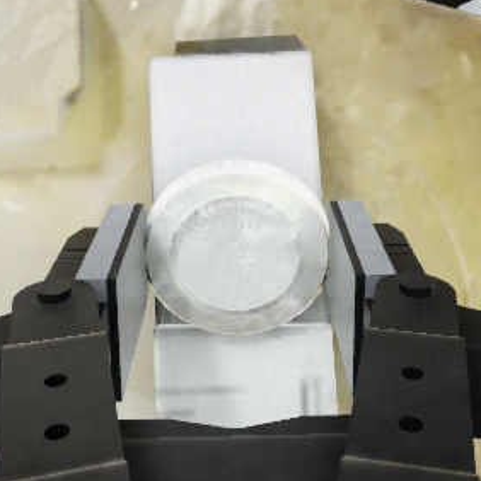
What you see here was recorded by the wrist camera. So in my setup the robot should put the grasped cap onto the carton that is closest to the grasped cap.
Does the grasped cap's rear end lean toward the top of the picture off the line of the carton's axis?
no
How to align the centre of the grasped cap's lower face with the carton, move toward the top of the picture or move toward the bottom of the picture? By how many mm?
10 mm up
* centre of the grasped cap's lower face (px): (237, 243)
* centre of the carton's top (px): (238, 192)
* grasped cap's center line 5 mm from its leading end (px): (237, 256)
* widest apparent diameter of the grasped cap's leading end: 187 px
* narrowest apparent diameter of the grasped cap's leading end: 165 px
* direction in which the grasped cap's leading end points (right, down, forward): [-0.03, -0.31, 0.95]
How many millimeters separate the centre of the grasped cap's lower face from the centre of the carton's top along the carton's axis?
Unclear when looking along the axis: roughly 0 to 18 mm. A look from the side would settle it.
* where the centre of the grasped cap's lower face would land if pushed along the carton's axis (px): (236, 238)
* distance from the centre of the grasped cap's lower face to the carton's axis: 10 mm
